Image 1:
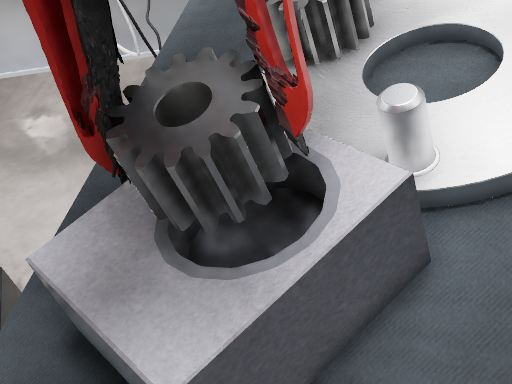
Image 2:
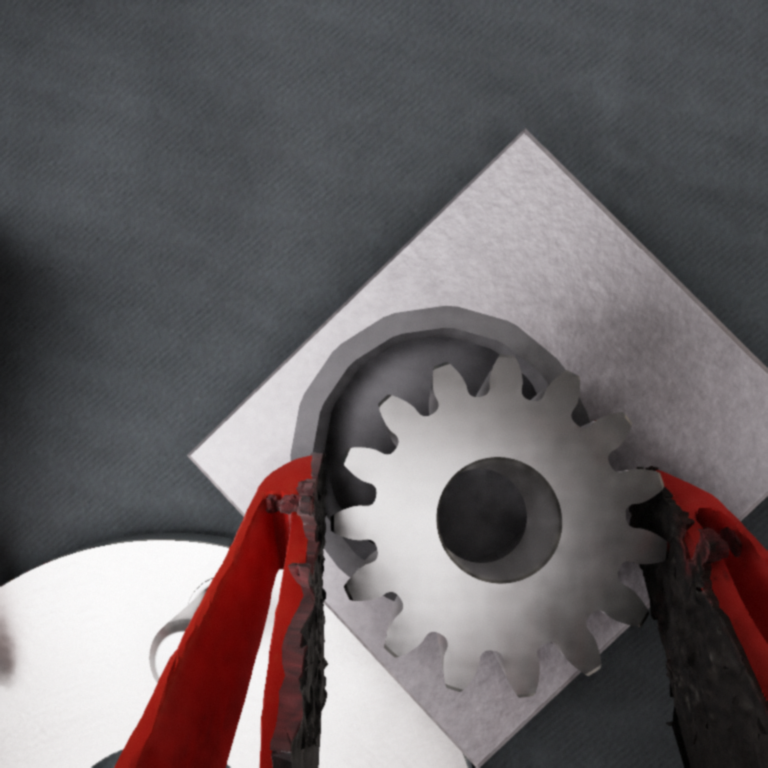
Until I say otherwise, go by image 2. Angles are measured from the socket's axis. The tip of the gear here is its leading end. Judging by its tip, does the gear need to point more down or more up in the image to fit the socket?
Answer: up
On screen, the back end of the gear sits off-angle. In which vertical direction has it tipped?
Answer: Up
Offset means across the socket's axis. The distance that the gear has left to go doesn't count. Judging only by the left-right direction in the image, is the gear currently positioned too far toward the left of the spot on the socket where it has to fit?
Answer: No
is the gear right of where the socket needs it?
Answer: yes
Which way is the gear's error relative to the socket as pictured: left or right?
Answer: Right
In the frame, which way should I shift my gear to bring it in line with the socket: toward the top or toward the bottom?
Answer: top
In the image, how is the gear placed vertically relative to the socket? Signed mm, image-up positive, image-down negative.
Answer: -9 mm
